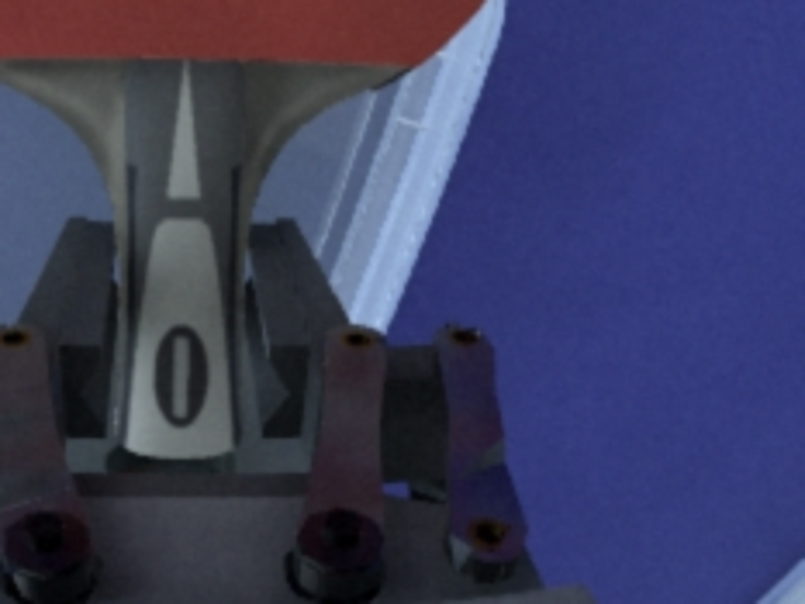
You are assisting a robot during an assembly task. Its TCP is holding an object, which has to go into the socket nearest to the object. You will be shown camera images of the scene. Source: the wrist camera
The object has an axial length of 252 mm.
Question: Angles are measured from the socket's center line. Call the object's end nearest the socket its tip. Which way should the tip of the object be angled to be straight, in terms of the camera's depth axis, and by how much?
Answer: Toward the camera, 4°

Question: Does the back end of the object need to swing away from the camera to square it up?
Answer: Yes

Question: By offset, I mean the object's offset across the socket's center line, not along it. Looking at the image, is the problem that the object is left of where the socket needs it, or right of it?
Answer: It's right of it.

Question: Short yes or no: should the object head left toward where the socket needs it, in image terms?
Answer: Yes
